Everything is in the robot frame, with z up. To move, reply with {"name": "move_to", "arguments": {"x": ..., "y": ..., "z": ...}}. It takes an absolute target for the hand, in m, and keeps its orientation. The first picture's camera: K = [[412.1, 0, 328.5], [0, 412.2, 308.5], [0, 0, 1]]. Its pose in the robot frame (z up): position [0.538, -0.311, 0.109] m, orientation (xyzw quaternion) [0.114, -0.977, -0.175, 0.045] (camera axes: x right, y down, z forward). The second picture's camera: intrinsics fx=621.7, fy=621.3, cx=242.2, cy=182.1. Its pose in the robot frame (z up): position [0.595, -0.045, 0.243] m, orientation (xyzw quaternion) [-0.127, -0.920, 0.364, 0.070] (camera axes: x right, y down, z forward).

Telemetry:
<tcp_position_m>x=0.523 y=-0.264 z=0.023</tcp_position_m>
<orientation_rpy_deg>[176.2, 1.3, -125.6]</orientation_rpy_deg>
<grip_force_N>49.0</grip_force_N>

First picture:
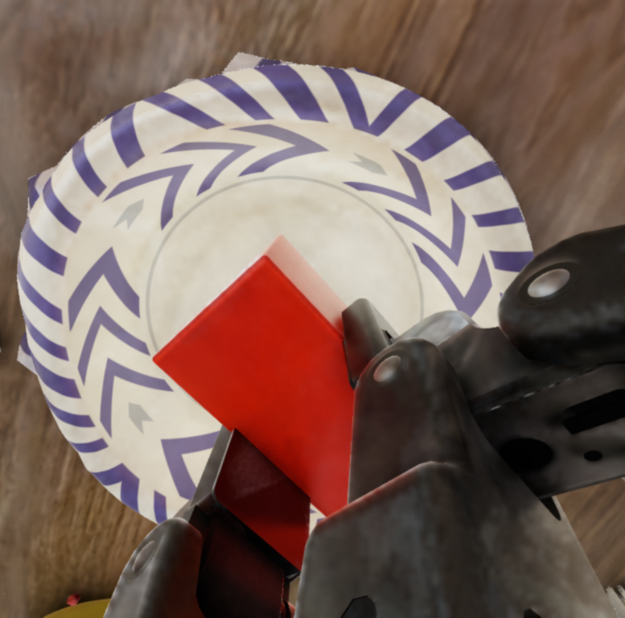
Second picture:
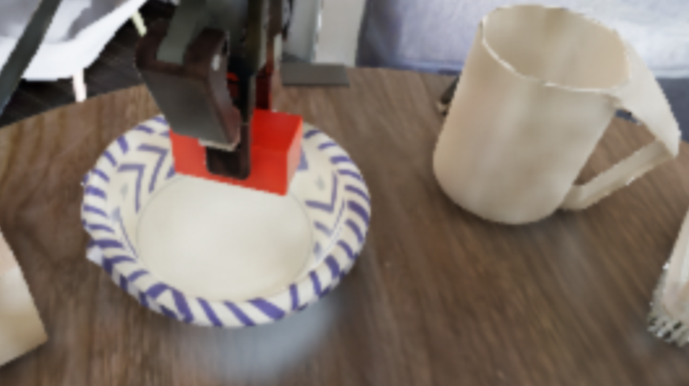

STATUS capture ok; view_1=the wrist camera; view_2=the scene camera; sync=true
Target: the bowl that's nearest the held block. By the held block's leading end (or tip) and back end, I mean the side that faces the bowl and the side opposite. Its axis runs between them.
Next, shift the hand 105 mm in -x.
{"name": "move_to", "arguments": {"x": 0.418, "y": -0.264, "z": 0.023}}
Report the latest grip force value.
49.0 N
